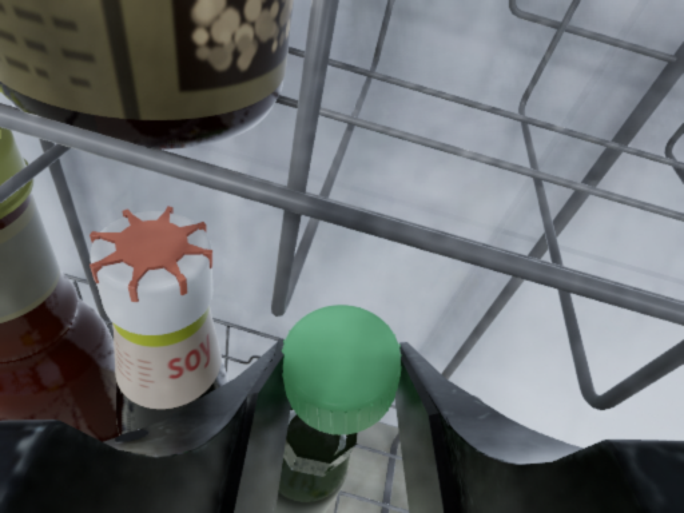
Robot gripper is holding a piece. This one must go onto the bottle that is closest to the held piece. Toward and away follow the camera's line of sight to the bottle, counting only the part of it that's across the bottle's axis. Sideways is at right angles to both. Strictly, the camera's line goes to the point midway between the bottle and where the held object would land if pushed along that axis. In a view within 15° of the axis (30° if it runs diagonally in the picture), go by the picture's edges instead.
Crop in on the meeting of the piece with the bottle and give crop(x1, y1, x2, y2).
crop(190, 260, 440, 510)
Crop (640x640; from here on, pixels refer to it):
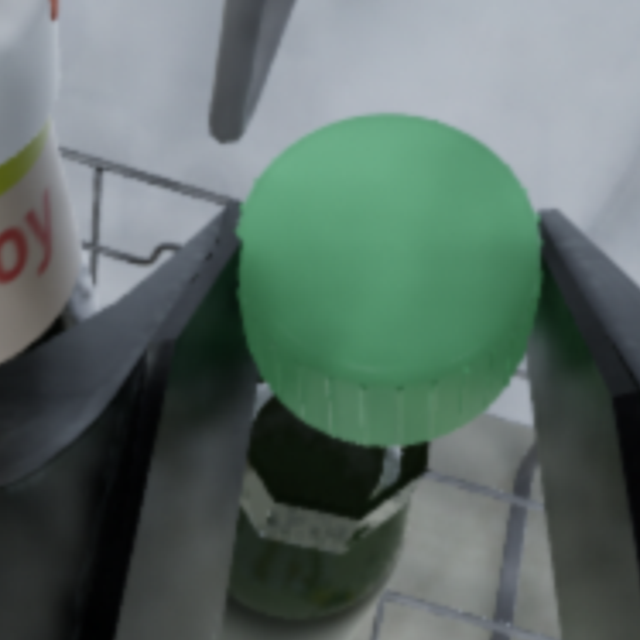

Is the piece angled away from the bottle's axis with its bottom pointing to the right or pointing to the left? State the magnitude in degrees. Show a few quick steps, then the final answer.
Bottom at [387, 304]
10 mm back along its center line: [387, 264]
If it were straight, that would be at [404, 264]
The difference has a component of 15.1 px to the left
At about 8.26 px/mm, that's 15.1 / 8.26 = 1.8 mm
Its tail end leans asin(1.8 / 10) = 10° that way, so its bottom points to the right
Final answer: 10 deg right

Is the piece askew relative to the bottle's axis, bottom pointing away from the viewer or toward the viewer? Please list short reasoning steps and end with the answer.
Bottom at [387, 304]
10 mm back along its center line: [387, 264]
If it were straight, that would be at [404, 264]
The difference has a component of 5.2 px toward the viewer
At about 7.16 px/mm, that's 5.2 / 7.16 = 0.7 mm
Its tail end leans asin(0.7 / 10) = 4° that way, so its bottom points away from the viewer
Final answer: away

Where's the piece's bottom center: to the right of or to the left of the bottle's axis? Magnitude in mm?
1.0 mm right

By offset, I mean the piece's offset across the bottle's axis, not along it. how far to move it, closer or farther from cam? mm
closer, 2.4 mm

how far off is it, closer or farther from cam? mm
farther, 2.4 mm

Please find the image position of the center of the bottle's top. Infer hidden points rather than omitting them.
[336, 407]

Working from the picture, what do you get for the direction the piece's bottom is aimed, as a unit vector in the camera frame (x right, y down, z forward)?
[-0.01, 0.70, 0.72]

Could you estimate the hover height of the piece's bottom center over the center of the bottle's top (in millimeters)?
28.3

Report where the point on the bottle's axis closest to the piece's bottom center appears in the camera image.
[373, 316]

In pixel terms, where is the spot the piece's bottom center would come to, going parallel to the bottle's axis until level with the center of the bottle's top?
[348, 396]
